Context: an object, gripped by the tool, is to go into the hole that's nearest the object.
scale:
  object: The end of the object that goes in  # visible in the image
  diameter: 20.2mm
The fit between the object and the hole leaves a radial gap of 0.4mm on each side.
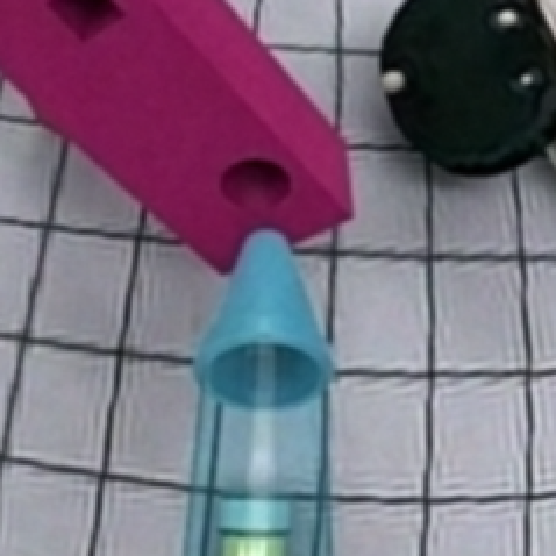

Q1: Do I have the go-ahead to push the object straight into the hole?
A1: Not yet. Tilt the object's rear end 5 degrees further from the camera, pivoting on its leading end. Move the object 3.4 mm to the left and 3.4 mm nearer to the camera. Then push it straight in.
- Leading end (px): (266, 242)
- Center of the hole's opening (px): (255, 185)
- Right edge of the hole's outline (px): (291, 185)
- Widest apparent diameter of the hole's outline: 72 px
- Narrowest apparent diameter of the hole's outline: 50 px
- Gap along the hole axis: 19.4 mm
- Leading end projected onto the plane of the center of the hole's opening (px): (267, 193)
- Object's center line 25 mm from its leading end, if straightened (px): (264, 315)
